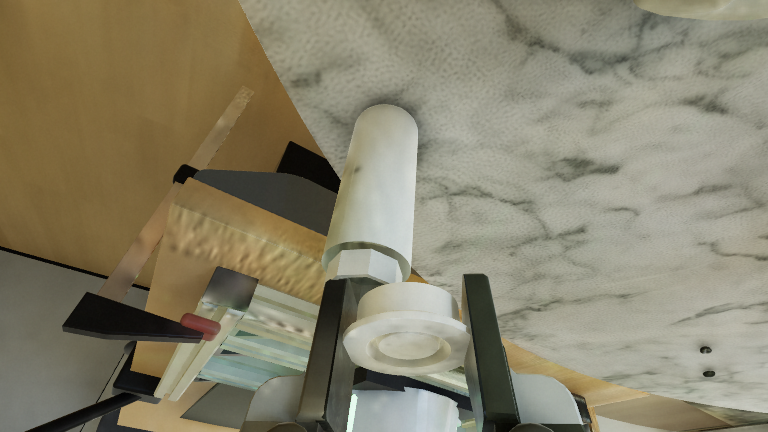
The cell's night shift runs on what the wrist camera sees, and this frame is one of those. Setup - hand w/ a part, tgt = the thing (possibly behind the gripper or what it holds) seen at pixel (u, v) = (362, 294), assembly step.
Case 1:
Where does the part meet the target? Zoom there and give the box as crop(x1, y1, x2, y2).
crop(290, 132, 590, 432)
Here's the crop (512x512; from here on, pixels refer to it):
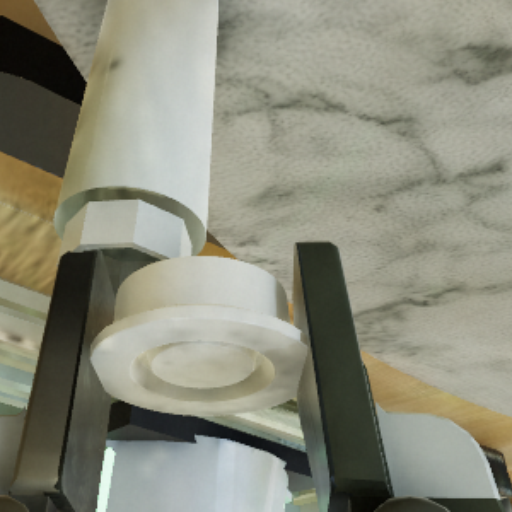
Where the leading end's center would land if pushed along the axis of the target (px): [202, 281]
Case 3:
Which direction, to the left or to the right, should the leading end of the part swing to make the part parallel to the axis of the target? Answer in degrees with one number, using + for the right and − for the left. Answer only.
3.2
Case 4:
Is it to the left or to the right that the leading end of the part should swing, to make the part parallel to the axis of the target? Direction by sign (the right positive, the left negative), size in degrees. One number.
3.2
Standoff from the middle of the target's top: 4 mm
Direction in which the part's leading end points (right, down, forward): [0.03, -0.72, 0.69]
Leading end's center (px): [200, 302]
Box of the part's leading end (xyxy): [116, 254, 287, 341]
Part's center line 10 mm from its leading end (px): [201, 360]
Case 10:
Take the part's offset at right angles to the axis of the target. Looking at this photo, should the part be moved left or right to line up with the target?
It should be moved left.
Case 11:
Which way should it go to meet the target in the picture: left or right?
Left
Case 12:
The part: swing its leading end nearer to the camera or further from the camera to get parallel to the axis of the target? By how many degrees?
3.3° nearer
